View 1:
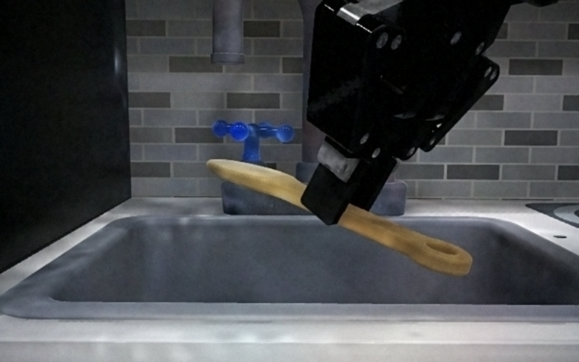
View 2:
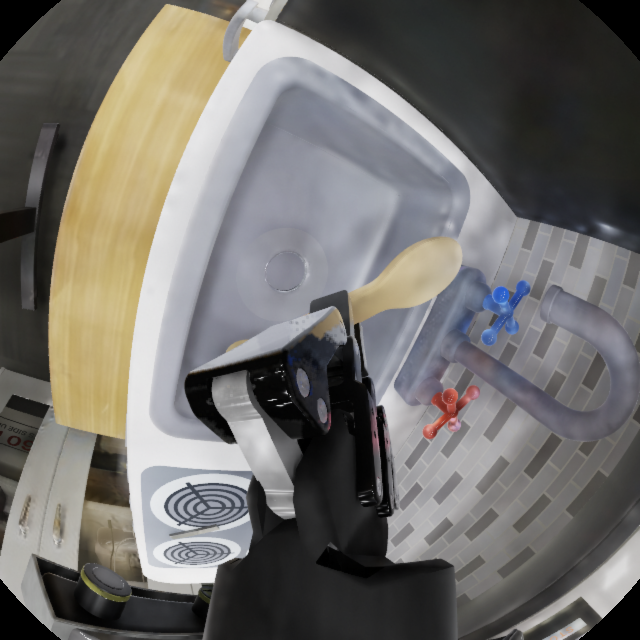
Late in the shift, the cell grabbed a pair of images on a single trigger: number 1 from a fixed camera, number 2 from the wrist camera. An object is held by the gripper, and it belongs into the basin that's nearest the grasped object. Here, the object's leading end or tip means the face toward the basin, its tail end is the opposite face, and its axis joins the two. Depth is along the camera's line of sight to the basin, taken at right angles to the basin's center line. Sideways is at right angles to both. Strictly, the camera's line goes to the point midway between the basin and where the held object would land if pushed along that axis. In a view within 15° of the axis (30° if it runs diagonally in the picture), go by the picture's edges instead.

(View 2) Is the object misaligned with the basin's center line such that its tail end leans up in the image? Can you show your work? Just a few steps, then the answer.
Leading end at x=346, y=306
10 mm back along its center line: x=351, y=316
If it were straight, that would be at x=354, y=313
The difference has a component of 4.6 px down in the image
At about 1.83 px/mm, that's 4.6 / 1.83 = 2.5 mm
Its tail end leans asin(2.5 / 10) = 14° that way, so its leading end points up in the image
Final answer: no
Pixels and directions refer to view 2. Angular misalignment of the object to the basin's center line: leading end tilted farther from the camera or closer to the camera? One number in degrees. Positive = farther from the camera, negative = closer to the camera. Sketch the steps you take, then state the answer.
Leading end at x=346, y=306
10 mm back along its center line: x=351, y=316
If it were straight, that would be at x=354, y=313
The difference has a component of 0.2 px closer to the camera
At about 1.43 px/mm, that's 0.2 / 1.43 = 0.1 mm
Its tail end leans asin(0.1 / 10) = 1° that way, so its leading end points farther from the camera
Final answer: 1
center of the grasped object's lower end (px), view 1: x=319, y=211
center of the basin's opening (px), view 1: x=321, y=250
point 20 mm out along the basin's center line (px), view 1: x=322, y=211
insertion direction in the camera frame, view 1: [-0.01, 0.99, 0.13]
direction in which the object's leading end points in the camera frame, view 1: [-0.24, 0.95, 0.21]
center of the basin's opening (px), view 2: x=328, y=296
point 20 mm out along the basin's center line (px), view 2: x=342, y=308
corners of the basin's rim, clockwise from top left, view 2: x=286, y=71, x=463, y=193, x=350, y=432, x=168, y=422
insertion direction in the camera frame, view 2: [-0.40, -0.39, 0.83]
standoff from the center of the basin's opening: 19.6 mm
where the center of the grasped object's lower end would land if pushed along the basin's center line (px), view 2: x=331, y=295
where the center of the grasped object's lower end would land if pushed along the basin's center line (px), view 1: x=318, y=249
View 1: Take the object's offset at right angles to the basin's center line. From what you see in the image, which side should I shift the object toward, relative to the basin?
The right
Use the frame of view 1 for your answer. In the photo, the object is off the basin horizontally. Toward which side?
The left side
